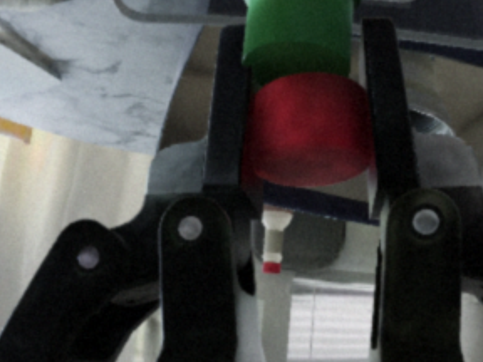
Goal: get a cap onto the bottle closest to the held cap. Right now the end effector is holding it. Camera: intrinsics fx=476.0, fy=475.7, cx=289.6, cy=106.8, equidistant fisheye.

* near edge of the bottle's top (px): (296, 41)
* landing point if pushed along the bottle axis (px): (311, 89)

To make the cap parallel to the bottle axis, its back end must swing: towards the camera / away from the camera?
away

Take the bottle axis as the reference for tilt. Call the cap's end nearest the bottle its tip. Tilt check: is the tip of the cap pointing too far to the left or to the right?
left
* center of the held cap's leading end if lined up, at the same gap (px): (294, 86)
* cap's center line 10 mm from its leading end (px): (312, 148)
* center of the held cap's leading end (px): (310, 104)
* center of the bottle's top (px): (295, 70)
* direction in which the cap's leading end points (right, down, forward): [-0.01, -0.86, 0.50]

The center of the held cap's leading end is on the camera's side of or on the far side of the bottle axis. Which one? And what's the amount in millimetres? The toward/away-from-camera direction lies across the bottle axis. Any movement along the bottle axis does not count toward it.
7.8 mm to the far side

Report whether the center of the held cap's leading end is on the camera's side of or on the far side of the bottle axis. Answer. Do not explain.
far side
